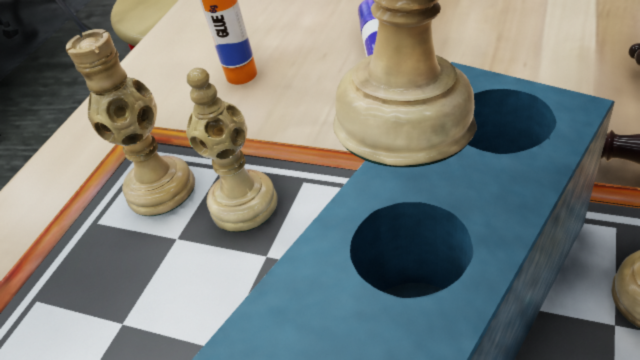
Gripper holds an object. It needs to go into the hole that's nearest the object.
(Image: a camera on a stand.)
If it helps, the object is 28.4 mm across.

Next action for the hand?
Swing the object's back end 5° left and 6° to the near side, pivoting on its bottom. Shift the object 3 mm to the near side. Then push it straight in.

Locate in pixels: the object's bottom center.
[403, 126]

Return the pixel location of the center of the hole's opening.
[410, 246]

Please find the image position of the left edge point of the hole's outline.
[349, 249]

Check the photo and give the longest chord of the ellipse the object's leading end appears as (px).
141

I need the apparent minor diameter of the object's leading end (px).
78

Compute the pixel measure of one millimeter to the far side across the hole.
3.2

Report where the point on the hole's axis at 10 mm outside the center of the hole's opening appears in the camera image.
[408, 219]

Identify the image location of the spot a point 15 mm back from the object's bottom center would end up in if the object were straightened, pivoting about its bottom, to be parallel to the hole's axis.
[399, 65]

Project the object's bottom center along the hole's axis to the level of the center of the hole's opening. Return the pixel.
[411, 236]

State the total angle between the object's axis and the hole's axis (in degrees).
8
